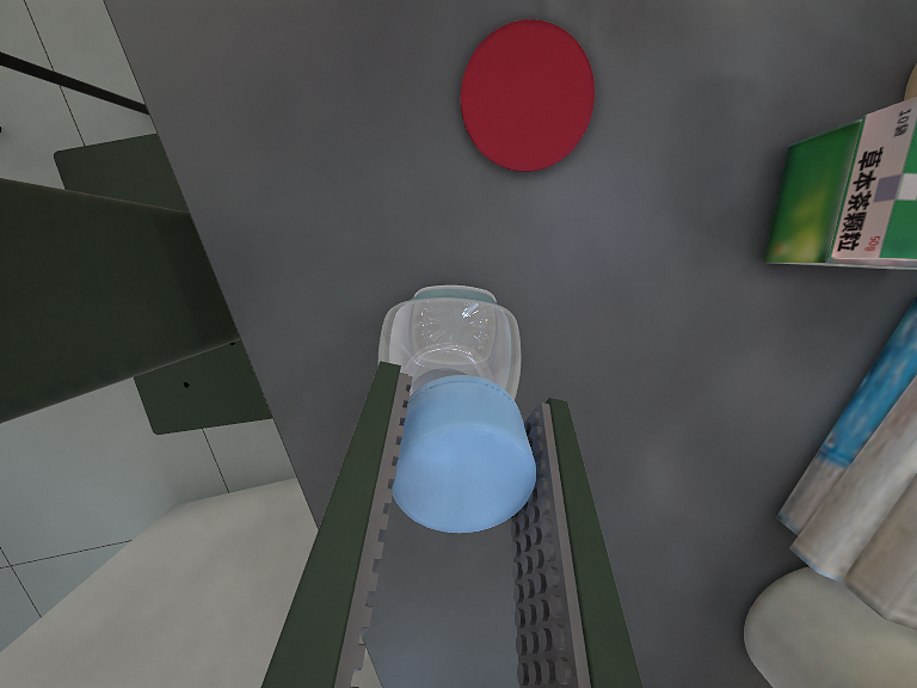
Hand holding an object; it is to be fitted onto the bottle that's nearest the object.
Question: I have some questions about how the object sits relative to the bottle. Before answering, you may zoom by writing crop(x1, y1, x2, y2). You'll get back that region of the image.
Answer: crop(350, 260, 610, 520)
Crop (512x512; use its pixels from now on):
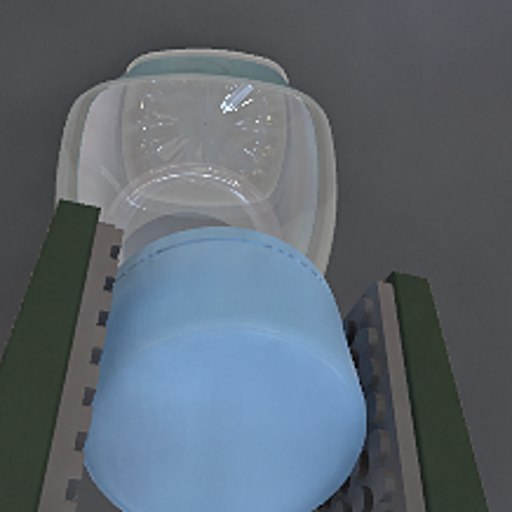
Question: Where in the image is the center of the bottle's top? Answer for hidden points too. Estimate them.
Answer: [190, 252]
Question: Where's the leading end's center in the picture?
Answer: [215, 330]
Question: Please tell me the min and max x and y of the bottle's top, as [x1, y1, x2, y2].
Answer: [100, 163, 281, 337]
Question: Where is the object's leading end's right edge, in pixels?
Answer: [335, 332]
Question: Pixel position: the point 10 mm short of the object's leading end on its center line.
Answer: [219, 385]
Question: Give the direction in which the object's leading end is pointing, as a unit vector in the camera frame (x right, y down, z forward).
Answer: [-0.05, -0.43, 0.90]
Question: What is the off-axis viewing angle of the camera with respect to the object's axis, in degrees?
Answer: 38 deg
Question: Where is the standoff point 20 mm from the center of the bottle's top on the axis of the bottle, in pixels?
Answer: [186, 296]
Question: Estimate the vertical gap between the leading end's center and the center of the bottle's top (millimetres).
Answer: 38.0 mm
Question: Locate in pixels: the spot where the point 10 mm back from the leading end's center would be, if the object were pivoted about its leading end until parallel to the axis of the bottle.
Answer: [215, 368]
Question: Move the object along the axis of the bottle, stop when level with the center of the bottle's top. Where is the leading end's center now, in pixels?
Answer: [216, 237]
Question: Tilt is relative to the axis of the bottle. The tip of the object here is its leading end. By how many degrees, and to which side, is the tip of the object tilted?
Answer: 4° to the left
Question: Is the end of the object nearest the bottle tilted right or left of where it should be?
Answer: left
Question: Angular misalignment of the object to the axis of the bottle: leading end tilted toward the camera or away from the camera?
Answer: Toward
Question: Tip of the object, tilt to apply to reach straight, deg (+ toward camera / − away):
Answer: -13°
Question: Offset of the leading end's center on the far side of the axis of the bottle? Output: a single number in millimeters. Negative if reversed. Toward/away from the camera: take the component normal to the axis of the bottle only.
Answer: -3.1
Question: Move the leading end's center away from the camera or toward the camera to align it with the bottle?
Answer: Away
